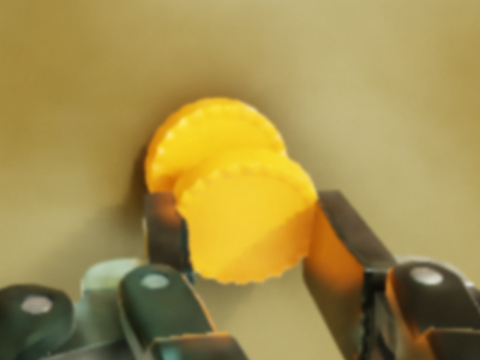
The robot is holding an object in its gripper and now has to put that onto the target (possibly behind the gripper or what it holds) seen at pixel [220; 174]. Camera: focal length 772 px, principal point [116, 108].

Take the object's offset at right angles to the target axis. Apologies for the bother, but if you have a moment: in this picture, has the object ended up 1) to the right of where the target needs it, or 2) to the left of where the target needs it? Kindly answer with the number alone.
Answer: 1
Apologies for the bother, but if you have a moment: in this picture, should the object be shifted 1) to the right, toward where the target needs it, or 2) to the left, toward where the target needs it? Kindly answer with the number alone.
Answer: 2
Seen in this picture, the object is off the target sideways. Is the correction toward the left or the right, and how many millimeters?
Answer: Toward the left, 2 mm
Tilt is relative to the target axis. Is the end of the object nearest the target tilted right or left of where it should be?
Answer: right
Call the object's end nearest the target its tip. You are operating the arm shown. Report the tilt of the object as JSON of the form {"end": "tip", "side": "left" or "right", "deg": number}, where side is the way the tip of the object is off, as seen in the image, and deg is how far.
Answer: {"end": "tip", "side": "right", "deg": 9}
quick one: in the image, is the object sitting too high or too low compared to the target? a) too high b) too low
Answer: b
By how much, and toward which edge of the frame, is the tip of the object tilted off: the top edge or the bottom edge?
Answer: 15° toward the top edge
